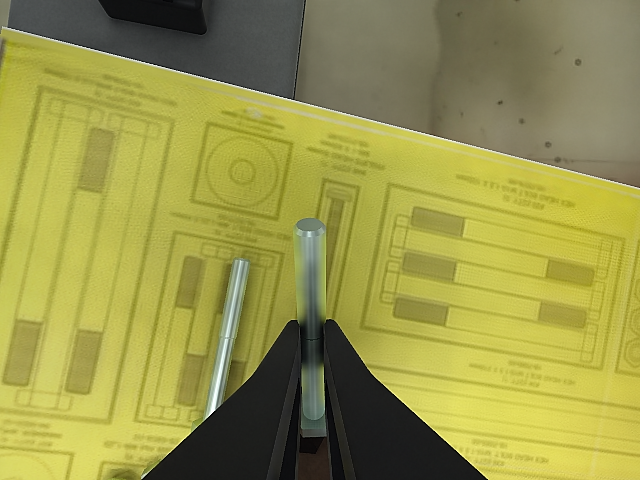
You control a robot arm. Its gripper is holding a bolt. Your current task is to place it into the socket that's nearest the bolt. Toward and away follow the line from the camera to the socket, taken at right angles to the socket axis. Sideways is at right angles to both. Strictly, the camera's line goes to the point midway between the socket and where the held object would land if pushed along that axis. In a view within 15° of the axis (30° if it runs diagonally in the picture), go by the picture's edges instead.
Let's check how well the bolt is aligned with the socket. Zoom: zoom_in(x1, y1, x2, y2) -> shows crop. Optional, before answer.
zoom_in(240, 260, 460, 480)
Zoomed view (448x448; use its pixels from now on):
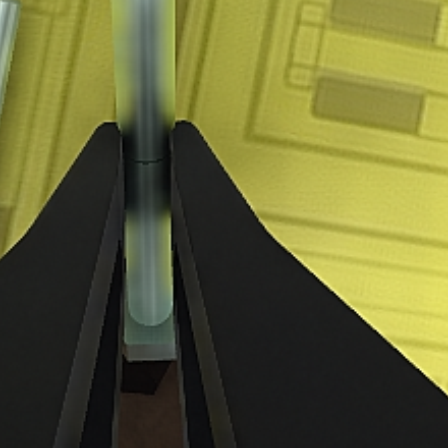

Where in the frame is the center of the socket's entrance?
(127, 348)

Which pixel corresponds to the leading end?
(150, 324)

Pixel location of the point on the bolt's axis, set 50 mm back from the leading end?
(145, 96)

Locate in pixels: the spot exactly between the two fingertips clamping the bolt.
(146, 156)

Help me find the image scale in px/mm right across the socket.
6.2

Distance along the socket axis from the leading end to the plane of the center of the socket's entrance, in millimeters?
4 mm

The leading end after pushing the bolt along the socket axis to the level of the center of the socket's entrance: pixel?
(144, 339)

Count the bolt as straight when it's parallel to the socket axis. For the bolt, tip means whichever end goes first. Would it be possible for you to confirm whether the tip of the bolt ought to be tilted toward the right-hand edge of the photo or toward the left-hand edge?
It ought to be tilted toward the left-hand edge.

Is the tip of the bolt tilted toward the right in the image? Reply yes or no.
yes

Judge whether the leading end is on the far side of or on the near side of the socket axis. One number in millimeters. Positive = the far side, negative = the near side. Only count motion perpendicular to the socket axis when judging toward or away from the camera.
3

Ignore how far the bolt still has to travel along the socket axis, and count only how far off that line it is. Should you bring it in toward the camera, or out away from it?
In toward the camera

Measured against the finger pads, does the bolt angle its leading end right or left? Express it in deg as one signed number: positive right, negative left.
0
